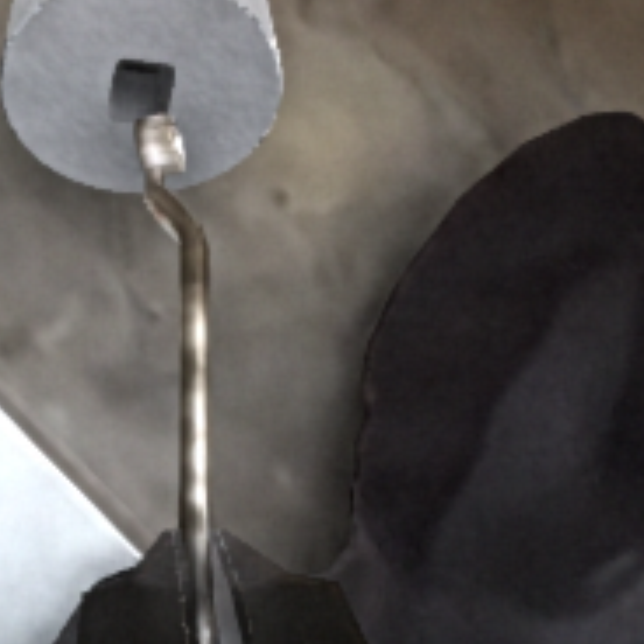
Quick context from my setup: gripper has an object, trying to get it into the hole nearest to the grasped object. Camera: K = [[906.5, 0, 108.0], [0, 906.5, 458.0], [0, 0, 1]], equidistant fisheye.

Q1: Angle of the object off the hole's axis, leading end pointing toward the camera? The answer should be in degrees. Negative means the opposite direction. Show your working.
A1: If it were straight, the object would be seen about 38° from end-on
It's seen about 54° from end-on
Its rear end leans 54 - 38 = 16° away from the camera, so its leading end points toward the camera
So: 16
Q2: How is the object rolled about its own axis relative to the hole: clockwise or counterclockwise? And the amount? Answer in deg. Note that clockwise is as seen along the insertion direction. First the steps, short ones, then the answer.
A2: Across its leading end, its midline runs from [138, 123] to [175, 117]
Matched to the hole, that would run from [138, 118] to [176, 122]
So it's rolled about 23° counterclockwise
So: Counterclockwise, 23 degrees
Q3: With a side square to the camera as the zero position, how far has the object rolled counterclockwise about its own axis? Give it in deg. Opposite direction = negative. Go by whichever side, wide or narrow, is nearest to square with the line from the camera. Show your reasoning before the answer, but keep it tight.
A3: Across its leading end, its midline runs from [138, 123] to [175, 117]
Square to the camera, that would run from [138, 120] to [176, 120]
So it's rolled about 13° counterclockwise
So: 13
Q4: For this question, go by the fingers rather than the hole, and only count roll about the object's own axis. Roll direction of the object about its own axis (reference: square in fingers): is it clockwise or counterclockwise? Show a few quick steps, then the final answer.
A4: Across its leading end, its midline runs from [138, 123] to [175, 117]
Square in the fingers, that would run from [138, 120] to [176, 120]
So it's rolled about 13° counterclockwise
So: Counterclockwise
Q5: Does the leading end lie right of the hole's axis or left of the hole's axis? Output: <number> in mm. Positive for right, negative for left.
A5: 2.9
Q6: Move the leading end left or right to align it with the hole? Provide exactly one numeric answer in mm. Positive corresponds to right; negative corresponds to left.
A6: -2.9
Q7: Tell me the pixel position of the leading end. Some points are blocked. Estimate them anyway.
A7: [157, 120]
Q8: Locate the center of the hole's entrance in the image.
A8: [140, 93]
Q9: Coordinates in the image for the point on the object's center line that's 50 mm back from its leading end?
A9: [161, 381]
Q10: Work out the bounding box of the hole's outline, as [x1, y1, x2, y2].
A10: [105, 57, 178, 127]
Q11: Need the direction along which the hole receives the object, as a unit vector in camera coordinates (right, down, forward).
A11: [0.02, -0.86, 0.50]
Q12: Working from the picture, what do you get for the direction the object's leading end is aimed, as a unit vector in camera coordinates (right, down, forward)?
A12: [0.01, -0.97, 0.25]
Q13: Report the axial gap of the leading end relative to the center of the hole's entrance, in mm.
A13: 8.7 mm
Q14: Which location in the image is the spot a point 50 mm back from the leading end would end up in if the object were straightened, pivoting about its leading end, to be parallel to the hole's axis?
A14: [162, 338]
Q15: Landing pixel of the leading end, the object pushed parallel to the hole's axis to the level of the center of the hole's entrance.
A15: [156, 92]
